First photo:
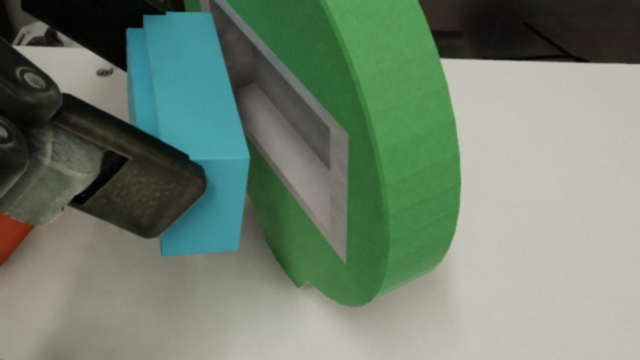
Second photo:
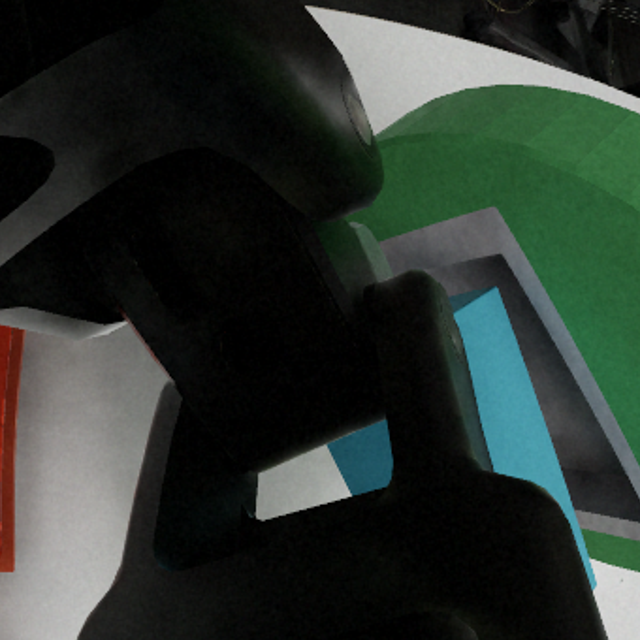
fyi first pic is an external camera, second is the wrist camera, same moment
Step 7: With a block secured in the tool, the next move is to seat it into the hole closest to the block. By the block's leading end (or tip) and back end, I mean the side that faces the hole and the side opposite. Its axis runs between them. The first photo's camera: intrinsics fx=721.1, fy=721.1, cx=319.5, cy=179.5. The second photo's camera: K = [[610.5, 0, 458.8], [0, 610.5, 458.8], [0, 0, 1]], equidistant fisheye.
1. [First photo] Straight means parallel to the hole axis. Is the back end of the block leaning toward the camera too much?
No
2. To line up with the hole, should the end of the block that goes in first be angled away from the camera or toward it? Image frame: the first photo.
away
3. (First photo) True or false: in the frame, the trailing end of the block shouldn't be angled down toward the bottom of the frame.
False
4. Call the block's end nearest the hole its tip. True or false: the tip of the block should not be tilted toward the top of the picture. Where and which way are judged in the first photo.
False
